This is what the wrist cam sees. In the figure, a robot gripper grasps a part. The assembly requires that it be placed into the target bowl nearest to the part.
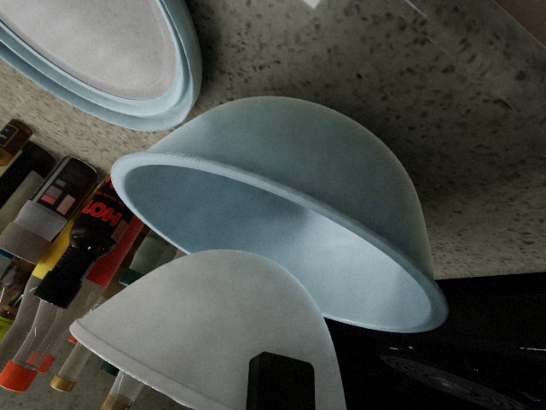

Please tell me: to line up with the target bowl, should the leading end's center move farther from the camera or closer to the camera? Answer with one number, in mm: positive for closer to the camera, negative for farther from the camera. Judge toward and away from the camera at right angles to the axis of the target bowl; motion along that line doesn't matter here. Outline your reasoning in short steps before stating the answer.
Leading end at (265, 264), target bowl at (265, 260)
Gap along the axis ≈ 5.8 mm
Pushed straight in, it lands at (269, 254)
Its miss has a component of 7.2 px closer to the camera
Scale that way ≈ 0.49 px/mm
Offset = 7.2 / 0.49 = 14.7 mm
So: -14.7
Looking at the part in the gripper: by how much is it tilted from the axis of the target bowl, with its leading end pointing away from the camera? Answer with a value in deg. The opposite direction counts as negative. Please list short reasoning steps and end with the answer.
If it were straight, the part would be seen about 76° from end-on
It's seen about 76° from end-on
Its tail end leans 76 - 76 = 0°
So: 0
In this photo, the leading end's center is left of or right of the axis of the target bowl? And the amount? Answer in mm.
right, 0.4 mm
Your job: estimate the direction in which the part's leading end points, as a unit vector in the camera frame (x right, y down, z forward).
[0.39, -0.83, 0.40]
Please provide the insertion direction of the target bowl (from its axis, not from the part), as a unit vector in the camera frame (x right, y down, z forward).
[0.39, -0.83, 0.40]
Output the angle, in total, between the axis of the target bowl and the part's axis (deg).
0 deg
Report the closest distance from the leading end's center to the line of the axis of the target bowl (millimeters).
14.7 mm
